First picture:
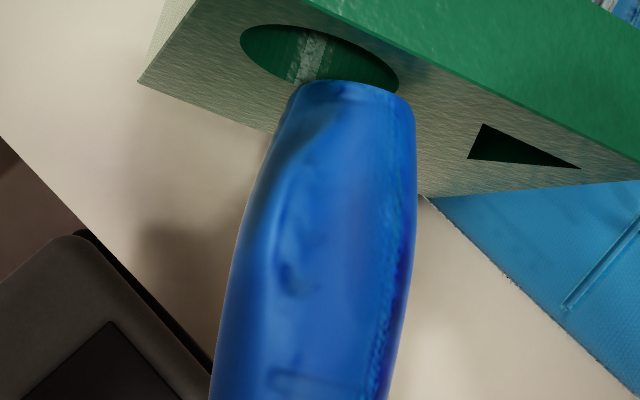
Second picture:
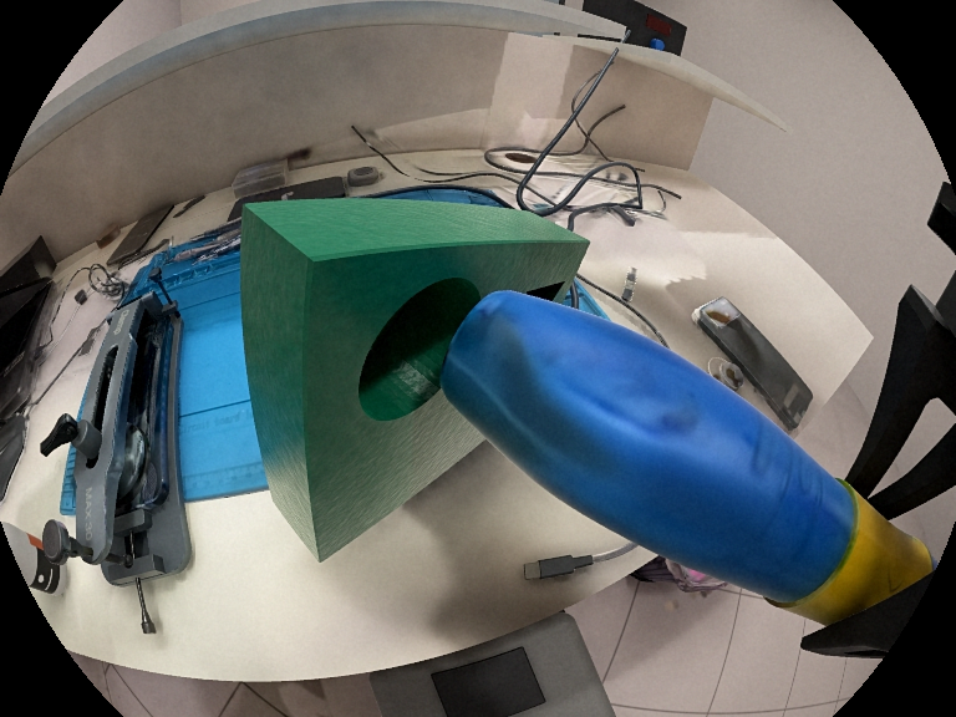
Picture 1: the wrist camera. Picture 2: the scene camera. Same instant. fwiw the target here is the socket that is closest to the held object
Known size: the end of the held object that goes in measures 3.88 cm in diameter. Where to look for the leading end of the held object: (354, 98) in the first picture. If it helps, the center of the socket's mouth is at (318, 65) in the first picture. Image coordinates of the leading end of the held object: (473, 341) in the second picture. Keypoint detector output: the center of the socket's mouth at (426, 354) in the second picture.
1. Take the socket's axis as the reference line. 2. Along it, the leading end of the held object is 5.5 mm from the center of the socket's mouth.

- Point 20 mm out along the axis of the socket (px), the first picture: (295, 143)
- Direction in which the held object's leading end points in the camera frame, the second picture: [-0.81, -0.49, 0.32]
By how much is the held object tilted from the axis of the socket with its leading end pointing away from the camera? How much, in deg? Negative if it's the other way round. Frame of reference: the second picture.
-3
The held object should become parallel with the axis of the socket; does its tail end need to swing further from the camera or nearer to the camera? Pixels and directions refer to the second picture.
Nearer
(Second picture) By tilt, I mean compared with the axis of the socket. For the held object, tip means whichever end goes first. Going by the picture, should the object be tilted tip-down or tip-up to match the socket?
tip-up
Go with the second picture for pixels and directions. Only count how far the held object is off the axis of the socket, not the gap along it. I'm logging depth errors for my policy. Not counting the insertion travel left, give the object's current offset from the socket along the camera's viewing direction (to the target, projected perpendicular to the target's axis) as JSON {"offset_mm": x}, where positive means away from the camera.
{"offset_mm": 5}
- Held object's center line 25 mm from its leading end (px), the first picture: (335, 199)
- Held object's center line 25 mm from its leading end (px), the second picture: (563, 394)
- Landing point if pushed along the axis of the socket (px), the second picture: (456, 330)
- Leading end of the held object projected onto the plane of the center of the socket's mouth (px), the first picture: (360, 77)
